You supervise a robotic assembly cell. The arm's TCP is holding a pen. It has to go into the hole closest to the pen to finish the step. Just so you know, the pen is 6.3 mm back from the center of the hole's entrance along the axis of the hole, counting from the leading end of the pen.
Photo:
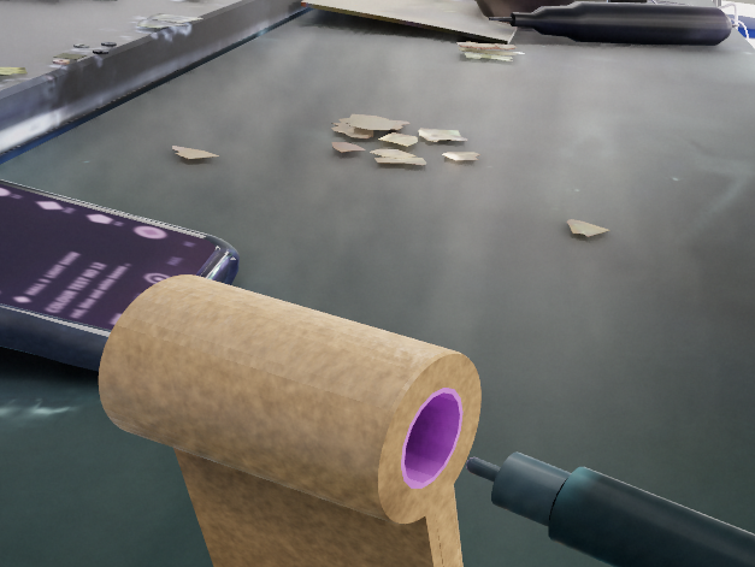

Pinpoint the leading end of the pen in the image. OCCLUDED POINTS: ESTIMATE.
[467, 462]
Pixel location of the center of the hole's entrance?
[433, 438]
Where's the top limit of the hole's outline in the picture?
[450, 393]
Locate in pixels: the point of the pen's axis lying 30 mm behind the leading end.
[690, 553]
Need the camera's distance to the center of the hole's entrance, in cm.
14.6 cm
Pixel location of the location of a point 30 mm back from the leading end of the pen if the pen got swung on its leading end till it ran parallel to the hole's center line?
[693, 535]
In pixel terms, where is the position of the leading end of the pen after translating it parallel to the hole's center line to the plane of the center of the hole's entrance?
[423, 448]
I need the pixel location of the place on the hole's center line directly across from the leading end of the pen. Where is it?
[476, 451]
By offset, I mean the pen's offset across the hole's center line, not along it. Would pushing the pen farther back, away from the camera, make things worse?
No
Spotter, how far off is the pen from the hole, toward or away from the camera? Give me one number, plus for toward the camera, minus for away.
+1.5 mm
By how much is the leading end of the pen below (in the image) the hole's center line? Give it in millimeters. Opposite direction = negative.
1.5
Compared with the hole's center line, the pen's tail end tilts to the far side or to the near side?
Far side
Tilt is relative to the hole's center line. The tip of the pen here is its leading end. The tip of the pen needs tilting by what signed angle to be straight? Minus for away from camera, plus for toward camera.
-3°
